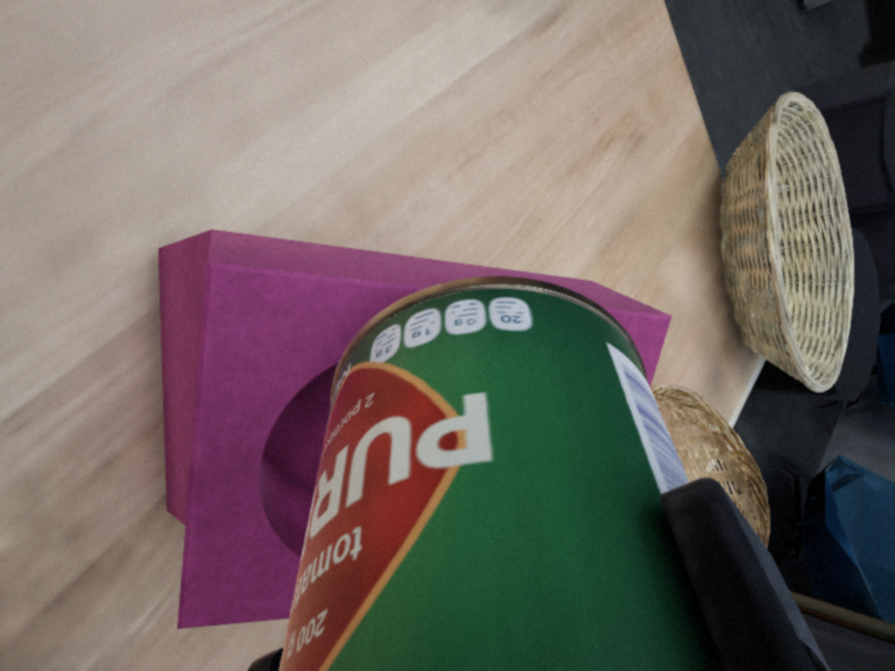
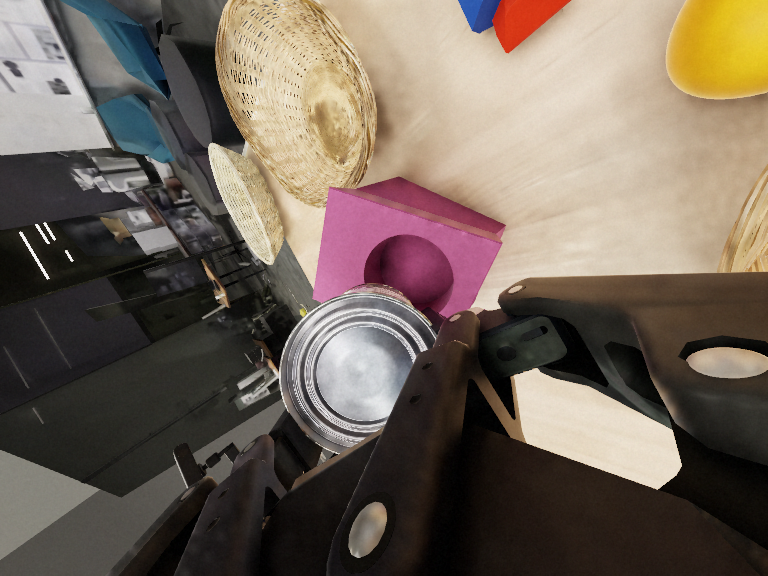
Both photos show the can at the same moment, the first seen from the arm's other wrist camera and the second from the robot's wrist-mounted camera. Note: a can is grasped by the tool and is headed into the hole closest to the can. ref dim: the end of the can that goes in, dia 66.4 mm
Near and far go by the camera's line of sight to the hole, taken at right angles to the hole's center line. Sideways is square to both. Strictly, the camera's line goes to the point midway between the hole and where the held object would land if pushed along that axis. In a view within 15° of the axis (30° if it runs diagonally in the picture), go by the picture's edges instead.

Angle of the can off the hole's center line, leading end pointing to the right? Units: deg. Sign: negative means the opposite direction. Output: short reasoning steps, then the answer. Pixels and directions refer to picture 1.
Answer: Leading end at [487, 405]
50 mm back along its center line: [510, 643]
If it were straight, that would be at [625, 557]
The difference has a component of 141.2 px to the left
At about 6.93 px/mm, that's 141.2 / 6.93 = 20.4 mm
Its rear end leans asin(20.4 / 50) = 24° that way, so its leading end points to the right
=> 24

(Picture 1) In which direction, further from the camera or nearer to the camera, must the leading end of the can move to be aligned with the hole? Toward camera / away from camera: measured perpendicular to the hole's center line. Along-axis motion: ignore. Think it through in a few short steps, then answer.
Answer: Picture 1: leading end at [487, 405], hole at [394, 467]
Picture 2: leading end at [372, 329], hole at [405, 281]
Let g be the gap along the axis, d the offset away from picture 1's camera, and s the offset to the right in picture 1
s ≈ 26.4 mm
In picture 1 it looks -2.6 mm out along the axis: 0.57 g + 0.82 d - 0.12 s = -2.6
In picture 2 it looks 41.6 mm out along the axis: 0.39 g - 0.49 d + 0.78 s = 41.6
Solving: g = 29.2 mm, d = -19.6 mm
=> Further

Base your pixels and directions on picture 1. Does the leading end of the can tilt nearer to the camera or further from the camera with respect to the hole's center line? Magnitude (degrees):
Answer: Nearer, 8°

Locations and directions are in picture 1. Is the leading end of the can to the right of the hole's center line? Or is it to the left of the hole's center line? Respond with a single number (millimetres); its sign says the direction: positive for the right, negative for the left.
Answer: 26.4
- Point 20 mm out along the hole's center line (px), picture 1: [415, 510]
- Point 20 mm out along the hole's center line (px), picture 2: [398, 290]
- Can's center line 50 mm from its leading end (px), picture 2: [368, 354]
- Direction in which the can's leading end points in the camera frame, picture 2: [-0.01, -0.07, 1.00]
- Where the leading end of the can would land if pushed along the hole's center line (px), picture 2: [385, 311]
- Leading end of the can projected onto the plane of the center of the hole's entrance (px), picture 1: [443, 357]

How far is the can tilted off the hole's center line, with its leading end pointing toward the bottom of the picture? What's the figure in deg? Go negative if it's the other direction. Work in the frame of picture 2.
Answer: 17

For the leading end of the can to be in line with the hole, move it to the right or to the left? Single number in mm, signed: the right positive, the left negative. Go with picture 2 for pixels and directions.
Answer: 16.1

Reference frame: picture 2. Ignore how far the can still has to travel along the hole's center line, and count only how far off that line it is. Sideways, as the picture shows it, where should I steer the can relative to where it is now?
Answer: Further right

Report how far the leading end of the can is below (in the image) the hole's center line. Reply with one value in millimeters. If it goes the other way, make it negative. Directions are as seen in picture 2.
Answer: 28.7

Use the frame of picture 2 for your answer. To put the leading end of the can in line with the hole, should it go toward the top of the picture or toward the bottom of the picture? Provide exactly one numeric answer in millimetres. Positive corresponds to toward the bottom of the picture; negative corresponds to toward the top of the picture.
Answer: -28.7
